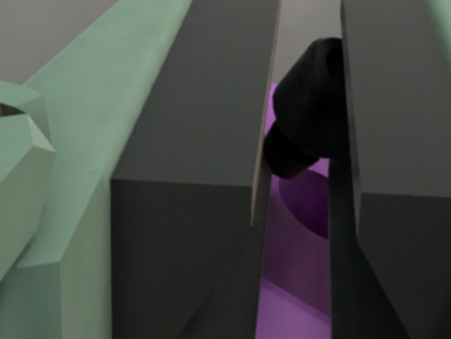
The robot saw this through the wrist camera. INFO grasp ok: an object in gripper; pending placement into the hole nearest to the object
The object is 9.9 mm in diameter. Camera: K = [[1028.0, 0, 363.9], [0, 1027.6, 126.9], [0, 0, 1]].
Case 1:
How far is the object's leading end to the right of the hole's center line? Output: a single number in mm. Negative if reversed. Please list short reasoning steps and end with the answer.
Leading end at [278, 161], hole at [321, 204]
Gap along the axis ≈ 3.3 mm
Pushed straight in, it lands at [262, 182]
Its miss has a component of 59.8 px left
Scale that way ≈ 9.54 px/mm
Offset = 59.8 / 9.54 = 6.3 mm
=> -6.3
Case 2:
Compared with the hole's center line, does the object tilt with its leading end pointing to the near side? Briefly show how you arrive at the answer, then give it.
Leading end at [278, 161]
10 mm back along its center line: [330, 101]
If it were straight, that would be at [332, 91]
The difference has a component of 7.4 px to the near side
At about 4.65 px/mm, that's 7.4 / 4.65 = 1.6 mm
Its rear end leans asin(1.6 / 10) = 9° that way, so its leading end points to the far side
=> No
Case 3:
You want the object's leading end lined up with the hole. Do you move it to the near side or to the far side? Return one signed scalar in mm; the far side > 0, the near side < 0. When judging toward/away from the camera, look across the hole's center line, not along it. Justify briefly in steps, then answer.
Leading end at [278, 161], hole at [321, 204]
Gap along the axis ≈ 3.3 mm
Pushed straight in, it lands at [262, 182]
Its miss has a component of 20.0 px to the near side
Scale that way ≈ 5.11 px/mm
Offset = 20.0 / 5.11 = 3.9 mm
=> 3.9
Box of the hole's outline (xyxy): [278, 167, 363, 243]
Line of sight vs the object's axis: 49°
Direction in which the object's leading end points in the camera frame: [-0.55, 0.59, 0.59]
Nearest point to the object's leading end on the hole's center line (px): [338, 183]
